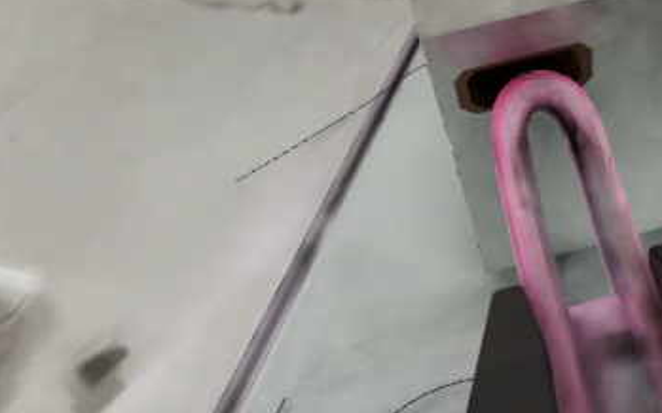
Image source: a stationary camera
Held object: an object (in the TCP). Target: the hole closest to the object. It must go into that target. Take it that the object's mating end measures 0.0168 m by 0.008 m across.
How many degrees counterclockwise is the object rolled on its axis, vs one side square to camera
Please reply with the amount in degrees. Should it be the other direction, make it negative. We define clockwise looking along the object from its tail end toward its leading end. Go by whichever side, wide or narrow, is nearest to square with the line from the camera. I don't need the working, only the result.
-8

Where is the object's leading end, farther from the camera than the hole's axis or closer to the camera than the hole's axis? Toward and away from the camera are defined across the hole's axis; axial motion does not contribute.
Closer

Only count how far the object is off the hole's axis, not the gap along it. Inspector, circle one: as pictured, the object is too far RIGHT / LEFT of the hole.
Right

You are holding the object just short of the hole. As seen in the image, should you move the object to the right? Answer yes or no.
No

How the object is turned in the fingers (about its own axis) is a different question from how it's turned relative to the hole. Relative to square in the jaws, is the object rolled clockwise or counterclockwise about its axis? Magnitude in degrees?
Counterclockwise, 1°

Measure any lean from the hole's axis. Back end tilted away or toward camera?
away

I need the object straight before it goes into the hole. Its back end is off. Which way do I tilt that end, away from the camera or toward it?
Toward the camera.
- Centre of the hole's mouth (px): (525, 79)
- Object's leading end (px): (528, 77)
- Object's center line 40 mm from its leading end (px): (606, 345)
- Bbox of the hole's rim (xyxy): [466, 49, 581, 107]
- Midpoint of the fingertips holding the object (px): (578, 298)
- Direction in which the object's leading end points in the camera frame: [-0.25, -0.94, 0.25]
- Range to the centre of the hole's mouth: 10.8 cm
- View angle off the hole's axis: 50°
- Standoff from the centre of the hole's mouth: 1.3 mm
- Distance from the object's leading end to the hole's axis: 1.8 mm
